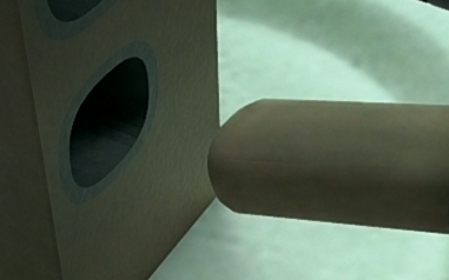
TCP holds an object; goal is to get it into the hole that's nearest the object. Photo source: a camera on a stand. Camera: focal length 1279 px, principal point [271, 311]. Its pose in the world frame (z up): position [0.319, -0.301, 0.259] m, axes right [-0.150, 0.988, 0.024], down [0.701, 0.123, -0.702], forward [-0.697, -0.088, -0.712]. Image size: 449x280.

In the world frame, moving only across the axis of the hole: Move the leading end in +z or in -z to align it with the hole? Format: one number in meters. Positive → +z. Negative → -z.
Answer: -0.0023
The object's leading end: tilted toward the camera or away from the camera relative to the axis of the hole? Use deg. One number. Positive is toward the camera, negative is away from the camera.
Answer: -15.9
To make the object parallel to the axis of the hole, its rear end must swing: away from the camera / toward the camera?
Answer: away
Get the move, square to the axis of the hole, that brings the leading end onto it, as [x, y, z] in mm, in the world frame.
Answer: [0.3, -0.1, -2.3]
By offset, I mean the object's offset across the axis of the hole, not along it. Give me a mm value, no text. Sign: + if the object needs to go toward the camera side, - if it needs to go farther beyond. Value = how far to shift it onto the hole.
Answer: -1.3
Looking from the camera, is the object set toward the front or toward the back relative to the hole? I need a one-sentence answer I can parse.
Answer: It is set toward the front.
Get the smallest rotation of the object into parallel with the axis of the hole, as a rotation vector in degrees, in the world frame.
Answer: [-19, 6, 3]
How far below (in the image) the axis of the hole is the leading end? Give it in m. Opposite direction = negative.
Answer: -0.0019
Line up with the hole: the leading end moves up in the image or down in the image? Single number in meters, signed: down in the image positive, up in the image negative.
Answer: 0.0019
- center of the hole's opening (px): [110, 122]
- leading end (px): [242, 154]
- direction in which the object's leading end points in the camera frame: [-0.81, -0.12, 0.57]
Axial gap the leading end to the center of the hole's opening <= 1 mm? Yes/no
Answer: no
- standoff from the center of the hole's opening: 0.0221 m
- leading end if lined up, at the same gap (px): [241, 168]
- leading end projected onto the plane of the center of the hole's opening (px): [110, 108]
